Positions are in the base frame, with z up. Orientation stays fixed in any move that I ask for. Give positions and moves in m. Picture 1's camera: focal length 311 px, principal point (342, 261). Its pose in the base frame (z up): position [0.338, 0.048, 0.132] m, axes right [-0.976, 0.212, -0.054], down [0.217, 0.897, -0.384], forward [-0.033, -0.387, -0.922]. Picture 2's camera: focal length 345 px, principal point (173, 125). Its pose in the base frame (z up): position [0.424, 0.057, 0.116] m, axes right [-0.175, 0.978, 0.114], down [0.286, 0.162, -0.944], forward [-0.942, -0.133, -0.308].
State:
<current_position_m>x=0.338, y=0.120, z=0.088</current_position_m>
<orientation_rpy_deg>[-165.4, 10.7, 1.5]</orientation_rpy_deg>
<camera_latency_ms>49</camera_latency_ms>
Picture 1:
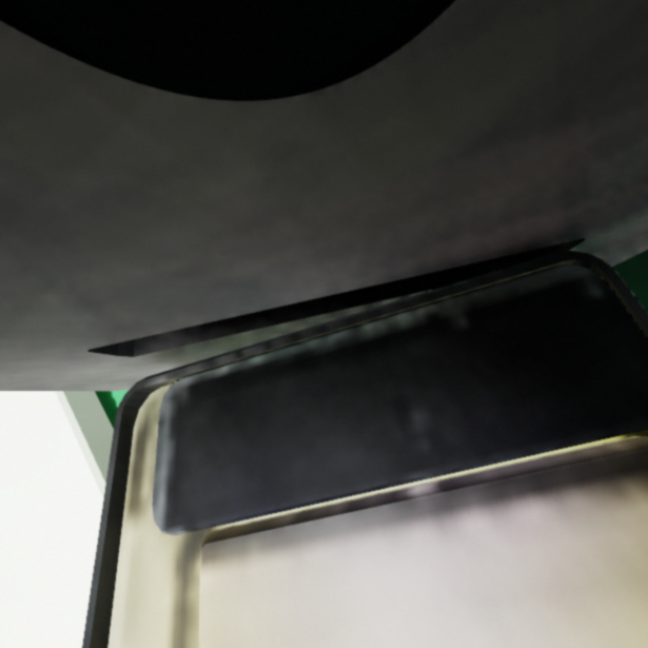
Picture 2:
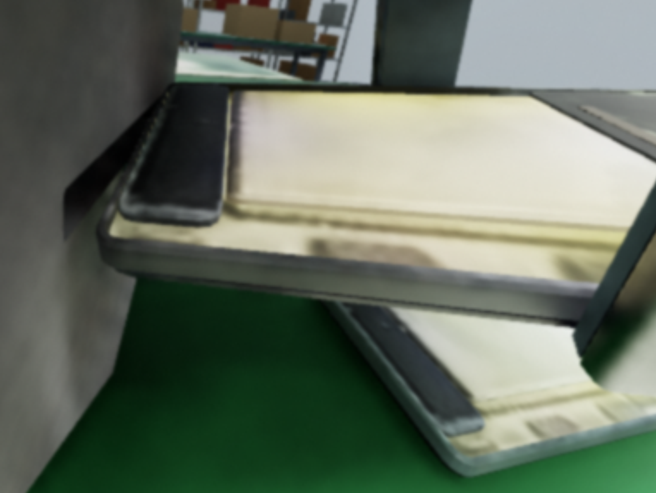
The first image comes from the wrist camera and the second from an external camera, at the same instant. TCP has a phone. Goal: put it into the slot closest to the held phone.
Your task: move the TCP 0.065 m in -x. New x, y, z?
x=0.273, y=0.120, z=0.088
